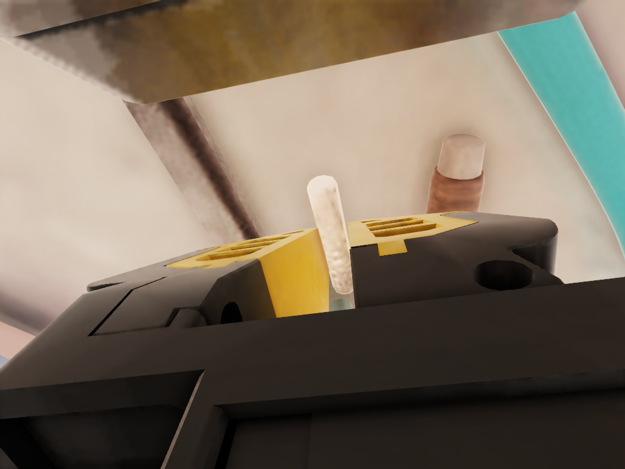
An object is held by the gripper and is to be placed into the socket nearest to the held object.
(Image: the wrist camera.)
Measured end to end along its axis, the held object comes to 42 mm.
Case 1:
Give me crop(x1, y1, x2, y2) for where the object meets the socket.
crop(270, 180, 450, 360)
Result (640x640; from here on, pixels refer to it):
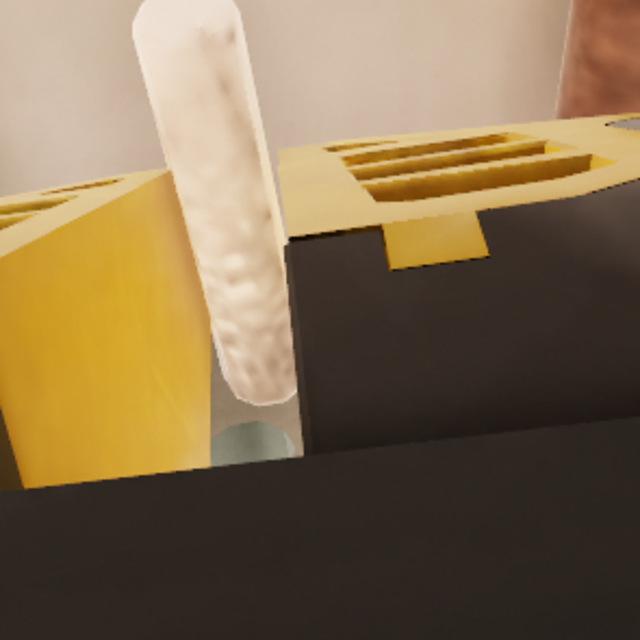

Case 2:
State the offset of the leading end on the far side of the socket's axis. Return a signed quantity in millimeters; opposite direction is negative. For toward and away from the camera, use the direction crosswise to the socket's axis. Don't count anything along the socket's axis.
-3.2

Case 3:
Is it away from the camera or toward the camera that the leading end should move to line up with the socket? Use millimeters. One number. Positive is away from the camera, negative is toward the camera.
+3.2

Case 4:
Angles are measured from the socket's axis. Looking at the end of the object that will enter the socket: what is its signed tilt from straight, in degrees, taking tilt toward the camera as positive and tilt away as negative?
-7.0°
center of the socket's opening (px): (247, 456)
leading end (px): (268, 379)
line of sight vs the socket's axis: 44.6°
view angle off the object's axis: 40.5°

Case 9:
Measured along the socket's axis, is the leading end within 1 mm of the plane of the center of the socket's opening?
no
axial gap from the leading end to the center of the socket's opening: 12.3 mm
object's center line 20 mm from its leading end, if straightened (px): (229, 207)
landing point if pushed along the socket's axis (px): (289, 470)
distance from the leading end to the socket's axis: 4.9 mm
